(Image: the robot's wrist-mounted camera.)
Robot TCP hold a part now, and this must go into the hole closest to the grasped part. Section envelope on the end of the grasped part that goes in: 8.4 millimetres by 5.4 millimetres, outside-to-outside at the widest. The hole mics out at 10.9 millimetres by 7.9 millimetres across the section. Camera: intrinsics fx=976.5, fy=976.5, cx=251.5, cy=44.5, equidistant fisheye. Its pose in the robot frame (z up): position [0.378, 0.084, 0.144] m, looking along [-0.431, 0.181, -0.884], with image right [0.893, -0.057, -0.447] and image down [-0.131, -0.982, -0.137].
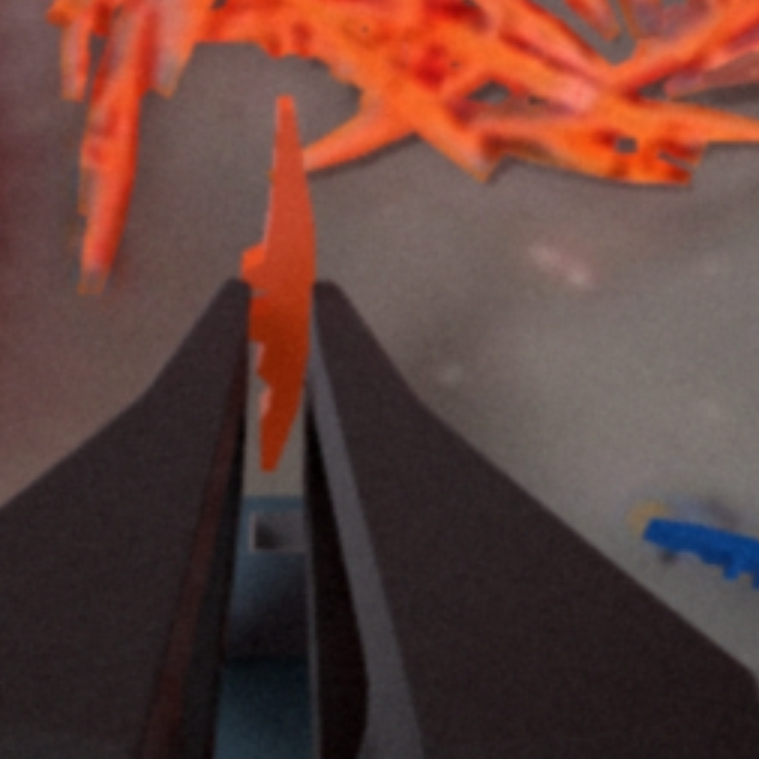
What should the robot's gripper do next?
Tilt the part's rear end 4.1 degrees left, pivoting on its leading end. Move the part 3 mm right. Then slide it straight in.
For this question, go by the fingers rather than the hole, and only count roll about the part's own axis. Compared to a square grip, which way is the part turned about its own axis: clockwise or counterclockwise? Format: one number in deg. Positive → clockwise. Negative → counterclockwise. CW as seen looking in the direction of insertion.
-0.8
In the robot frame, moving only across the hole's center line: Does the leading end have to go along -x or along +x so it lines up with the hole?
+x
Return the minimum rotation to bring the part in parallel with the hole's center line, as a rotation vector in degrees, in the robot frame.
[2, -2, 4]
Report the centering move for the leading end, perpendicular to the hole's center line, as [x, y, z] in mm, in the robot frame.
[2.9, -0.1, -1.3]
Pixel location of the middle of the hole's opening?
[293, 531]
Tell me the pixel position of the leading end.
[268, 459]
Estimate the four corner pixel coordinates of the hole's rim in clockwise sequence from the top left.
[254, 513], [332, 512], [335, 549], [252, 550]
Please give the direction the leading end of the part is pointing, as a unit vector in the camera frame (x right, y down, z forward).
[-0.05, 0.98, 0.22]
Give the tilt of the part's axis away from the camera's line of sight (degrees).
53.3 degrees
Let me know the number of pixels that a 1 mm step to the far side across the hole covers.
4.7
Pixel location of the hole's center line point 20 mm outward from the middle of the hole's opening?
[293, 413]
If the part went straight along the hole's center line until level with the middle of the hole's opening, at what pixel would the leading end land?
[269, 531]
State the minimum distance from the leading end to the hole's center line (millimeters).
3 mm
